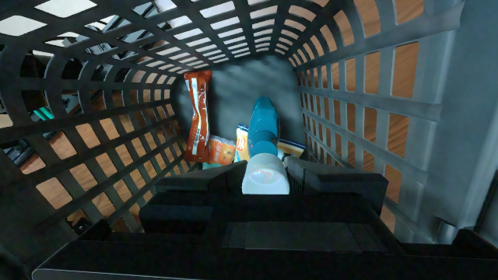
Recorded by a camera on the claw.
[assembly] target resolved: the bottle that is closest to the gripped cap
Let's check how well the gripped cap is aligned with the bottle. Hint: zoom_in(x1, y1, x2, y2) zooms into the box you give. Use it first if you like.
zoom_in(210, 110, 310, 210)
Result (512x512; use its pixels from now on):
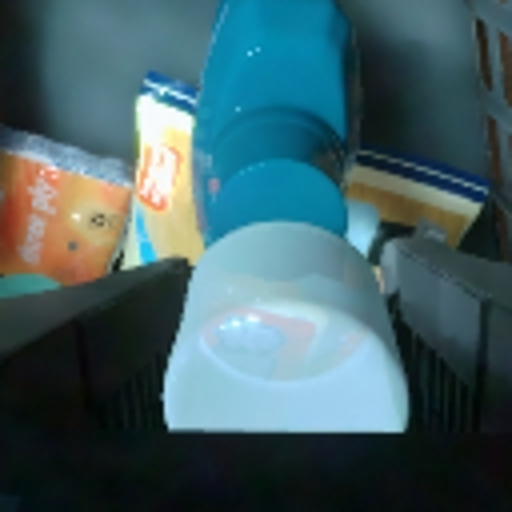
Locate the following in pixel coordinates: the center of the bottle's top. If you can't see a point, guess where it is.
(279, 224)
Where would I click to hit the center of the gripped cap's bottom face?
(282, 307)
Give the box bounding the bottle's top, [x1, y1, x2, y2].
[210, 161, 348, 283]
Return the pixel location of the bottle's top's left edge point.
(210, 227)
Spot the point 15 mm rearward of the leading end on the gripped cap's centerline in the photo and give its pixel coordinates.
(283, 361)
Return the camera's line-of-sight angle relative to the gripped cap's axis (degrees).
32.3
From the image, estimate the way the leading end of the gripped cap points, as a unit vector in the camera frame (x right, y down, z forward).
[0.08, -0.37, 0.93]
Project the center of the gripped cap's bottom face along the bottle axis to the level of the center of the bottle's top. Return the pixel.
(279, 248)
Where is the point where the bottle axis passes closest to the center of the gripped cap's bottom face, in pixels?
(282, 280)
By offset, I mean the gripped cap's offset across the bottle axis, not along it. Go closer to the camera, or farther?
Closer.
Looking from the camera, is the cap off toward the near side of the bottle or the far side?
Far side
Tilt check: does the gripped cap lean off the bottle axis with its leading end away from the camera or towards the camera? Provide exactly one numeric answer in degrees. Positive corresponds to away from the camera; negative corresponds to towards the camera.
0.3
